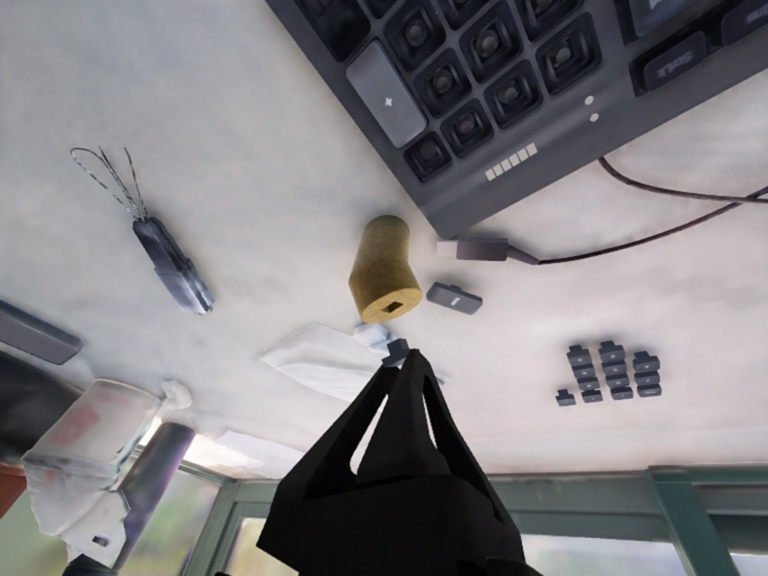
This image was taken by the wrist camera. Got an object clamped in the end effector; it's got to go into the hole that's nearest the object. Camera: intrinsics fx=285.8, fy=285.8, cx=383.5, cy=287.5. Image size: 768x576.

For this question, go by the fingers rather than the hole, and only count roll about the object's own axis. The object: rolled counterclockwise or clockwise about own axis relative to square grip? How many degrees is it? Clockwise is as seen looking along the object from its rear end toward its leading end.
Can't tell exactly from this view: probably between 15 deg clockwise and 16 deg counterclockwise. A closer look or another angle would help.

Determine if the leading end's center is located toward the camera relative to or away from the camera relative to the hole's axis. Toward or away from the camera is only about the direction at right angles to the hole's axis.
away

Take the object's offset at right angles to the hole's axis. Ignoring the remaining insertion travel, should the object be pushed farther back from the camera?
No.

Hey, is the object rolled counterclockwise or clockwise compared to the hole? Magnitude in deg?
Unclear from this view: probably between 4 deg clockwise and 26 deg counterclockwise. A closer look or another angle would help.

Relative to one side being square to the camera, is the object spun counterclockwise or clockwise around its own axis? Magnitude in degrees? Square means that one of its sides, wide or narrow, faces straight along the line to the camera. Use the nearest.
Unclear from this view: somewhere between 23 deg counterclockwise and 53 deg counterclockwise. A closer look or another angle would help.
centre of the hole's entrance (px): [392, 307]
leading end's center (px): [396, 341]
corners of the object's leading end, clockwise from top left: [385, 344], [398, 338], [406, 338], [394, 344]
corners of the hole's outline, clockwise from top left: [380, 310], [394, 301], [404, 304], [390, 313]
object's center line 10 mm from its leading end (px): [402, 359]
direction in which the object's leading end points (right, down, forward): [-0.31, -0.87, 0.38]
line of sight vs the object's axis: 78 deg
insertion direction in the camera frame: [-0.35, -0.83, 0.44]

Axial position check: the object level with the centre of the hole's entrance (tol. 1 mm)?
no
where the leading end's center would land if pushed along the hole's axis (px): [387, 320]
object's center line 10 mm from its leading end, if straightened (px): [403, 358]
